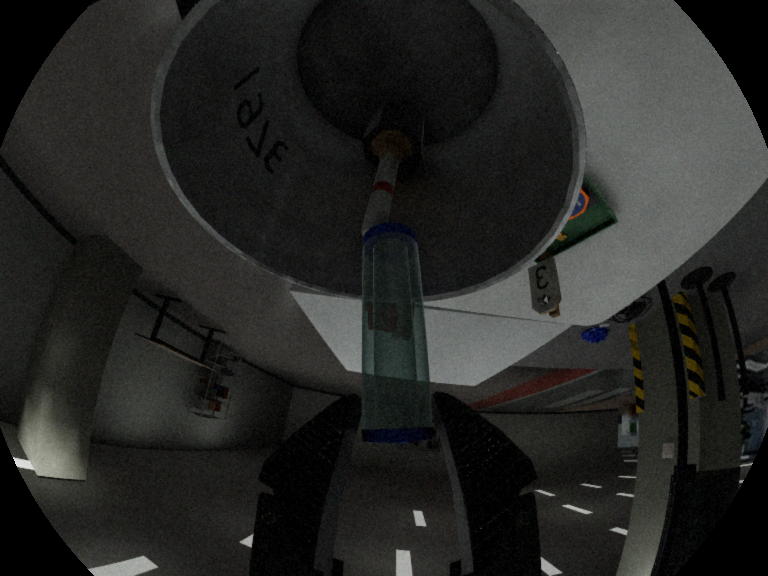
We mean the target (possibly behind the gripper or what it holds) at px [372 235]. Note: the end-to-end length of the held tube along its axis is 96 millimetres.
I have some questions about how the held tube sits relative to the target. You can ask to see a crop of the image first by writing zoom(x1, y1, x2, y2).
zoom(310, 190, 450, 330)
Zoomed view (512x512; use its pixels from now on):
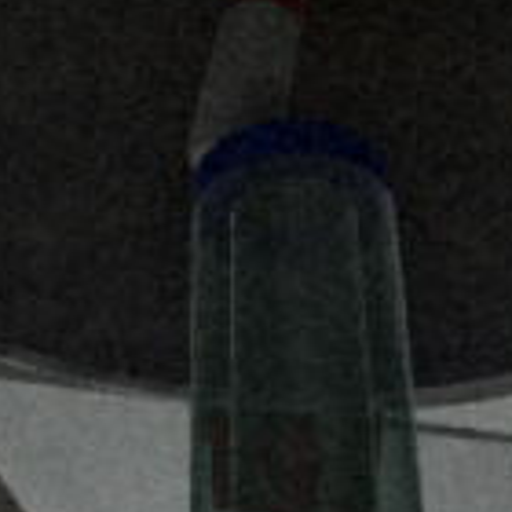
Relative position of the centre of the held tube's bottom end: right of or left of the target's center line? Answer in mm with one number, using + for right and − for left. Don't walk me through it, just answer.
9
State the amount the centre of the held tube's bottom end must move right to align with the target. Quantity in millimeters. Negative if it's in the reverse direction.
-9
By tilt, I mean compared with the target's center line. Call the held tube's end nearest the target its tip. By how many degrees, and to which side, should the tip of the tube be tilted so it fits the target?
9.9° to the right
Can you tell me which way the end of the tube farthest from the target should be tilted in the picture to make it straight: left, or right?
Left
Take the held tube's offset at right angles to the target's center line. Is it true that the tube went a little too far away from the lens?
No
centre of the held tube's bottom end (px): (292, 182)
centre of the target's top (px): (228, 167)
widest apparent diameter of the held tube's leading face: 198 px
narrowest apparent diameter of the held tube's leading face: 121 px
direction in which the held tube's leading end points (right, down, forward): [-0.02, -0.88, 0.47]
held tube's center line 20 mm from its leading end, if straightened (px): (271, 302)
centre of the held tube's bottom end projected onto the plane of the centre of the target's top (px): (295, 166)
